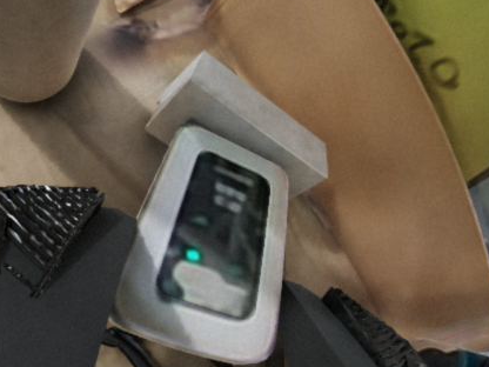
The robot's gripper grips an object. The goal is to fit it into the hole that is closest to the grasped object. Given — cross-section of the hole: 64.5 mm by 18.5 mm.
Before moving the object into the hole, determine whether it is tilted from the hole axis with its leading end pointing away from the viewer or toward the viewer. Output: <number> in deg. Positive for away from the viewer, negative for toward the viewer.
0

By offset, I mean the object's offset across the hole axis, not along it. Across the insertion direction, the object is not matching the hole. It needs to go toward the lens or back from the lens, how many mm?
Back from the lens, 6.4 mm.

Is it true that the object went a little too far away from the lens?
No

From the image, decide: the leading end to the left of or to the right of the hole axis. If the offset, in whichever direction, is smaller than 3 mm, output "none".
none

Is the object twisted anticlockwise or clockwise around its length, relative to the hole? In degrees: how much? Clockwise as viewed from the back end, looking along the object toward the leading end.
Anticlockwise, 11 degrees

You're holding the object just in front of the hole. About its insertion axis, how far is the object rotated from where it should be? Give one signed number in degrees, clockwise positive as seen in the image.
-11°

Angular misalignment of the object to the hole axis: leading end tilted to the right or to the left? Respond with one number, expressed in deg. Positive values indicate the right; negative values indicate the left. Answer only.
0

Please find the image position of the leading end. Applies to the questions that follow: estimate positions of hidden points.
[232, 152]

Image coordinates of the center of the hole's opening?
[230, 159]

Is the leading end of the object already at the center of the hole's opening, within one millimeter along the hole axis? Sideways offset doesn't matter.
Yes

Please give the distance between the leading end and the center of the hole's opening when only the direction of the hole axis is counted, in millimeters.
0.5 mm

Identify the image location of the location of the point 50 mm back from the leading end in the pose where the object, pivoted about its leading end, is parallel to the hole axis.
[213, 238]

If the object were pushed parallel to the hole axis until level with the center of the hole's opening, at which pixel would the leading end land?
[232, 151]
